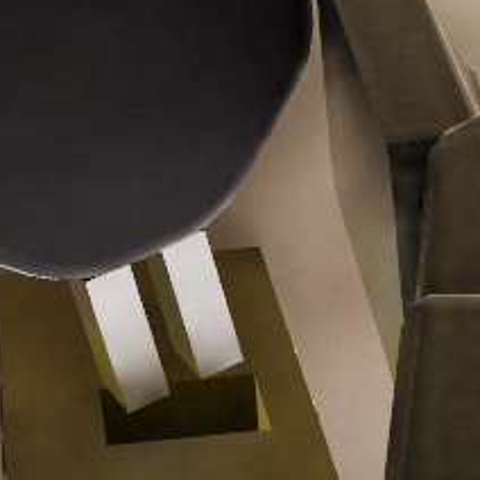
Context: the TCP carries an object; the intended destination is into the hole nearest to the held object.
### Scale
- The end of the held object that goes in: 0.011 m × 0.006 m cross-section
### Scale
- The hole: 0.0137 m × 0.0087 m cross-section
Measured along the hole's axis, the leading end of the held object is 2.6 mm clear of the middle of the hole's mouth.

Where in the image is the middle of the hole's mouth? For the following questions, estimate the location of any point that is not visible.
[182, 408]
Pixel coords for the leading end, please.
[172, 371]
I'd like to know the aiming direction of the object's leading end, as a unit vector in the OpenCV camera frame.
[0.30, 0.91, 0.29]
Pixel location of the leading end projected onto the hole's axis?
[180, 382]
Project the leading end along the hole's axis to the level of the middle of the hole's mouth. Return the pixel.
[174, 397]
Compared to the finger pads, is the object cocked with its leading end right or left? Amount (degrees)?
right, 9°
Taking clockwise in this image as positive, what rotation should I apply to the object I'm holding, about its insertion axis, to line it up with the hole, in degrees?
+17°
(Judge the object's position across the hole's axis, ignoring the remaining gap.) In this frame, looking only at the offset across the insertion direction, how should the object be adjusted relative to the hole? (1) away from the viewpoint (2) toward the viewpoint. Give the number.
2
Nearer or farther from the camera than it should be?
farther
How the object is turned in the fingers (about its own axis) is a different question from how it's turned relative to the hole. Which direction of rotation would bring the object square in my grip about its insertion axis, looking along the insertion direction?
Clockwise
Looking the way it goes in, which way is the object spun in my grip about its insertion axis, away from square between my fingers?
Counterclockwise
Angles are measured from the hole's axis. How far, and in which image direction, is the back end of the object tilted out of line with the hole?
11° to the left
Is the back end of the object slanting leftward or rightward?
It slants leftward.
